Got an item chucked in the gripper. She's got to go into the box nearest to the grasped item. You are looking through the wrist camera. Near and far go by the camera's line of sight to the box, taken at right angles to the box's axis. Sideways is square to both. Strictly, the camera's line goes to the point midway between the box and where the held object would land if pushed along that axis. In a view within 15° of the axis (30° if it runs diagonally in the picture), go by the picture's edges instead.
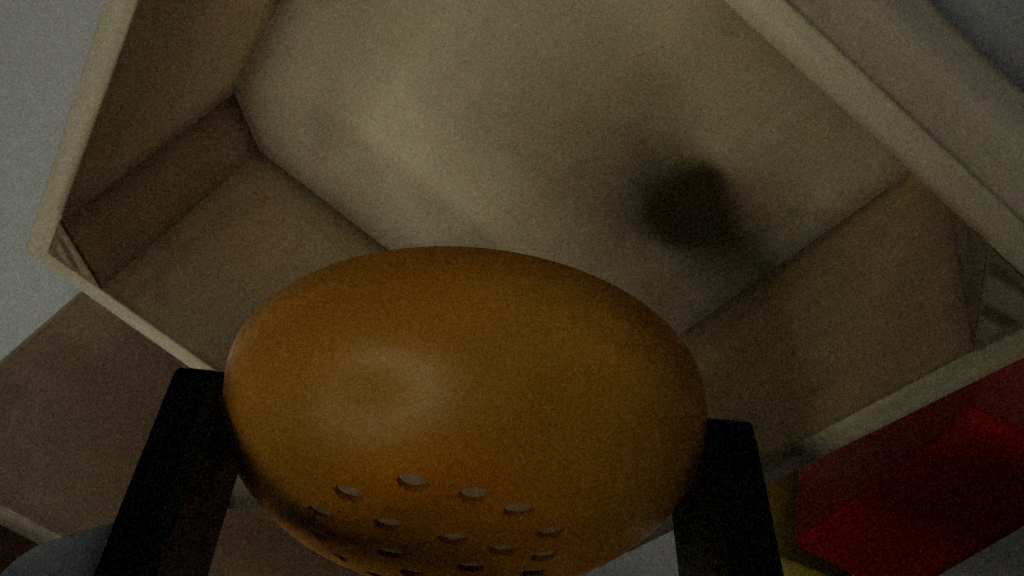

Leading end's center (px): (466, 416)
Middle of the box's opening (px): (443, 273)
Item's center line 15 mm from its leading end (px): (458, 502)
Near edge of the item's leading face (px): (563, 260)
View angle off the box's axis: 43°
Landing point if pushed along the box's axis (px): (500, 344)
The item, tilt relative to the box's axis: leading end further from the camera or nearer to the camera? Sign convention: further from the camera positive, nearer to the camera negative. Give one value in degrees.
-1
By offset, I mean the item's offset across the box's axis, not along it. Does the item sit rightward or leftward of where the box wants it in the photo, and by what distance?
Rightward, 14 mm
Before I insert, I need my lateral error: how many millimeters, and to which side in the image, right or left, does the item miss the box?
14 mm, right
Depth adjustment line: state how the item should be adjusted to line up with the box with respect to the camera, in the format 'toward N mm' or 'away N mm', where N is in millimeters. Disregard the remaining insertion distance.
toward 8 mm
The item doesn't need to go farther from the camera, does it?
No, it doesn't.
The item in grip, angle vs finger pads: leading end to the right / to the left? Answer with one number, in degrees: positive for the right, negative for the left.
0
